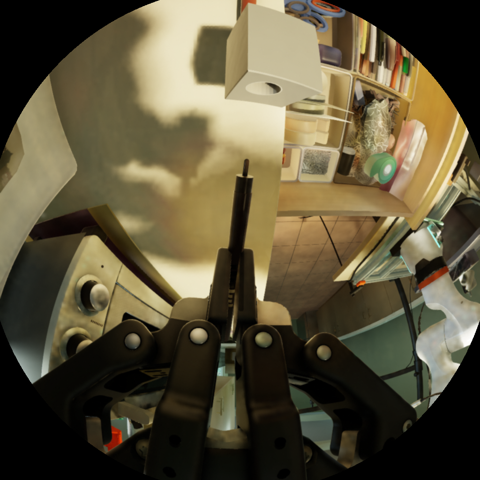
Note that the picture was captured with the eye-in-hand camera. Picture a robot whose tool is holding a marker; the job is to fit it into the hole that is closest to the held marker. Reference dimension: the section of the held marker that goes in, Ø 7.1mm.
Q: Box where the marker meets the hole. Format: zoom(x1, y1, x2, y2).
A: zoom(120, 20, 350, 250)
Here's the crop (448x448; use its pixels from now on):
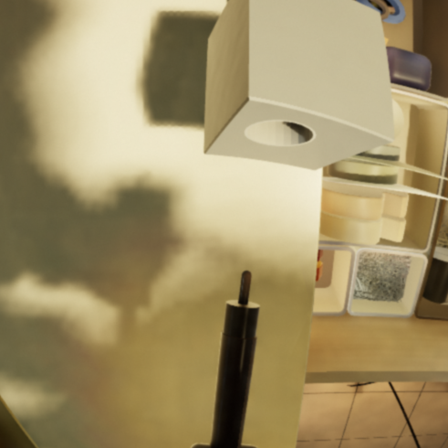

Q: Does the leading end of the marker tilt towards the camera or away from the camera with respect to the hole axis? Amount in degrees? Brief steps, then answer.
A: Leading end at [247, 270]
30 mm back along its center line: [229, 412]
If it were straight, that would be at [243, 420]
The difference has a component of 5.9 px away from the camera
At about 1.95 px/mm, that's 5.9 / 1.95 = 3.0 mm
Its tail end leans asin(3.0 / 30) = 6° that way, so its leading end points towards the camera
Answer: towards, 6°

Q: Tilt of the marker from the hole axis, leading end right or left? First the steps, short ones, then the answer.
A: Leading end at [247, 270]
30 mm back along its center line: [229, 412]
If it were straight, that would be at [243, 420]
The difference has a component of 15.1 px left
At about 4.74 px/mm, that's 15.1 / 4.74 = 3.2 mm
Its tail end leans asin(3.2 / 30) = 6° that way, so its leading end points right
Answer: right

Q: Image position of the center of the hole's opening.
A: [280, 134]

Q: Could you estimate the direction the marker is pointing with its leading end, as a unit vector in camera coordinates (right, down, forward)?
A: [0.11, -0.84, -0.53]

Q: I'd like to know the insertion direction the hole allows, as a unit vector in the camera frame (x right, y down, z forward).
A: [0.02, -0.90, -0.44]

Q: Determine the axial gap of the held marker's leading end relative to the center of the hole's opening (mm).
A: 27.5 mm

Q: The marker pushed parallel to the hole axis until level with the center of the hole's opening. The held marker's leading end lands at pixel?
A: [249, 132]

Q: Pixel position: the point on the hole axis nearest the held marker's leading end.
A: [277, 271]
